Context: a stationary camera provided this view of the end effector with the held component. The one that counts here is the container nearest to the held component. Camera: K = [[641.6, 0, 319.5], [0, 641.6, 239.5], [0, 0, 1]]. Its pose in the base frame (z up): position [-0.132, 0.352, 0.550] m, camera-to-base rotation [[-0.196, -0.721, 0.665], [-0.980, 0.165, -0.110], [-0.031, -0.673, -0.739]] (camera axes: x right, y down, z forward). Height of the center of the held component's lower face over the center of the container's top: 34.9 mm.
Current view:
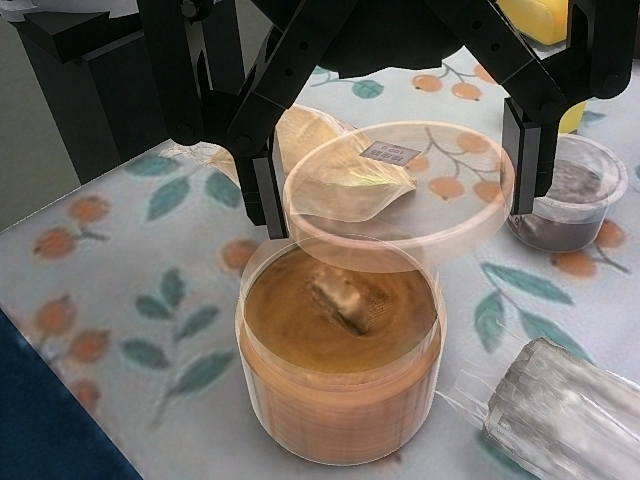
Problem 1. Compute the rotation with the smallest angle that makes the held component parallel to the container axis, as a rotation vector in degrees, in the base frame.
[6, -11, 0]
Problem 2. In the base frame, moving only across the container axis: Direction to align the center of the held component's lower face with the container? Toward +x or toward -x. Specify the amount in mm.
-x, 16.6 mm
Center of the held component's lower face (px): (395, 198)
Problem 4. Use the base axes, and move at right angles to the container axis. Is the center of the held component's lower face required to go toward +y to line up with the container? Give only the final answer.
Yes
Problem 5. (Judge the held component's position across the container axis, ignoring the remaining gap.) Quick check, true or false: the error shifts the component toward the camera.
False
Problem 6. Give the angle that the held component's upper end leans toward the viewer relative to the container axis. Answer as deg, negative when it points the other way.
-9
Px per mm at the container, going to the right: 2.6
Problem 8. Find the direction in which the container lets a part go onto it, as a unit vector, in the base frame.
[0.00, 0.00, -1.00]
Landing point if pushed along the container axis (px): (390, 260)
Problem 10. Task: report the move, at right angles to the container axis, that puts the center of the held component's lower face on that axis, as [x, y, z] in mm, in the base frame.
[-16.6, 25.2, 0.0]
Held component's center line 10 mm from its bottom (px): (393, 175)
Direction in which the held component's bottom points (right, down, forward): [0.17, 0.78, 0.60]
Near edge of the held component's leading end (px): (394, 272)
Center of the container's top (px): (339, 303)
